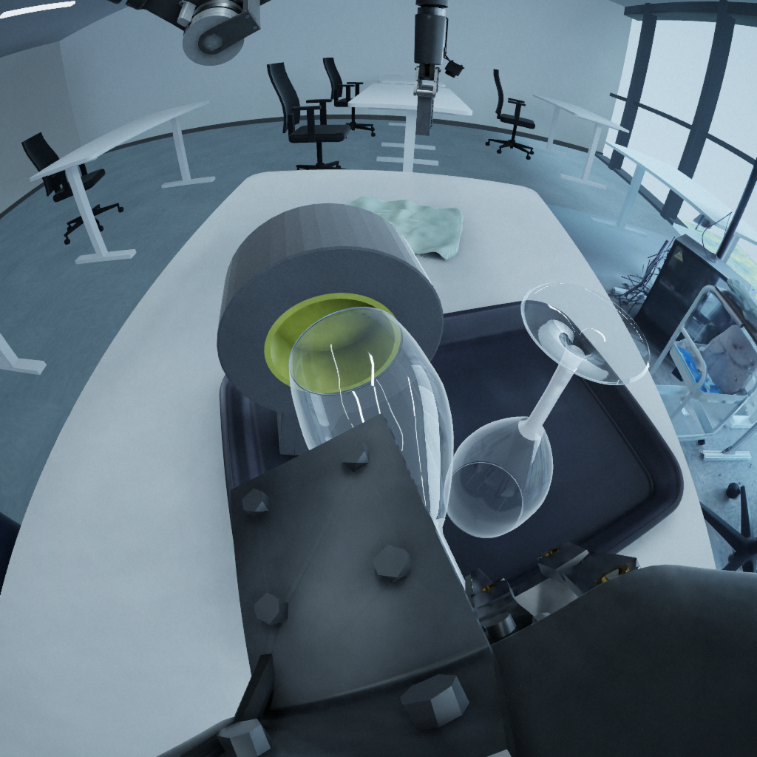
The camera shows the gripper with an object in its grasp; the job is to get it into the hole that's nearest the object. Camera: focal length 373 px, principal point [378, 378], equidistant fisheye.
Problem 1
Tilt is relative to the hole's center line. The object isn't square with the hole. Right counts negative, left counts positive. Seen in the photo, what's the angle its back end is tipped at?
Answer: -8°
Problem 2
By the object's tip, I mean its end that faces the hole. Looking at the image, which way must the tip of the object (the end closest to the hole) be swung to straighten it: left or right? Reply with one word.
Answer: right
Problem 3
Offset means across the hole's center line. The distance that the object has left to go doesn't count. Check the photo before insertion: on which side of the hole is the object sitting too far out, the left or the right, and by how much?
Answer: The right, 7.3 mm
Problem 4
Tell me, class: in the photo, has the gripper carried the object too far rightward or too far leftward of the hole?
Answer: It has carried it too far rightward.
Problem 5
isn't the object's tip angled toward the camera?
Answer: yes
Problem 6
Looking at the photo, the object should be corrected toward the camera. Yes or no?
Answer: No
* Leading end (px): [347, 354]
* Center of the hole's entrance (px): [333, 349]
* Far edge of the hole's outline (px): [342, 387]
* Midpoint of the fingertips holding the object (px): [465, 600]
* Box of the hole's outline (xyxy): [270, 298, 394, 389]
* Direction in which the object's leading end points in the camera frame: [-0.36, -0.73, 0.58]
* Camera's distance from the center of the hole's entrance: 23.0 cm
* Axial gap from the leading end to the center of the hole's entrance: 10.5 mm
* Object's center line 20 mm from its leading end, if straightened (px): [353, 379]
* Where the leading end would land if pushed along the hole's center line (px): [344, 342]
